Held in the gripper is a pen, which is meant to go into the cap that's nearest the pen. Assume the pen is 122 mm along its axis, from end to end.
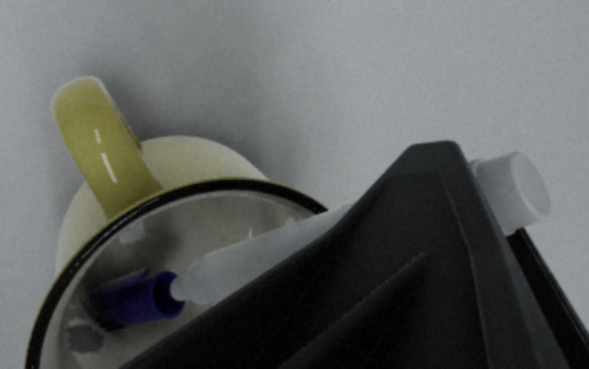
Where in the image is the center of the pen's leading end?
(167, 292)
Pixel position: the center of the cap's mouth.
(168, 294)
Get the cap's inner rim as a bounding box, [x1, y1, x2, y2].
[152, 274, 183, 314]
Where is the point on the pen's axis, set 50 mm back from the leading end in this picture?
(264, 263)
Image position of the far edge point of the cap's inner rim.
(182, 290)
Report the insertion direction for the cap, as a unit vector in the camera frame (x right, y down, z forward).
[-0.69, 0.41, 0.60]
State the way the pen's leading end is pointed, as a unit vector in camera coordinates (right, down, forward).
[-0.63, 0.42, 0.66]
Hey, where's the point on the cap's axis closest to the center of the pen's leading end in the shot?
(177, 291)
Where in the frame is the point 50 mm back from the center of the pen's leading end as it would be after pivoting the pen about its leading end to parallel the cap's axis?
(275, 262)
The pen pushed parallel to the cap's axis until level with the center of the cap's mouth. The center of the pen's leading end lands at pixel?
(157, 295)
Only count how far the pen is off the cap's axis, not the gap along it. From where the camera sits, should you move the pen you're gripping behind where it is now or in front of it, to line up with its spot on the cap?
Behind
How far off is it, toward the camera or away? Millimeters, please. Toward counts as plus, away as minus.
+4.3 mm
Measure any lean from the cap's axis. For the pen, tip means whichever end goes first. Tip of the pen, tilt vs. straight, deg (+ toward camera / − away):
-5°
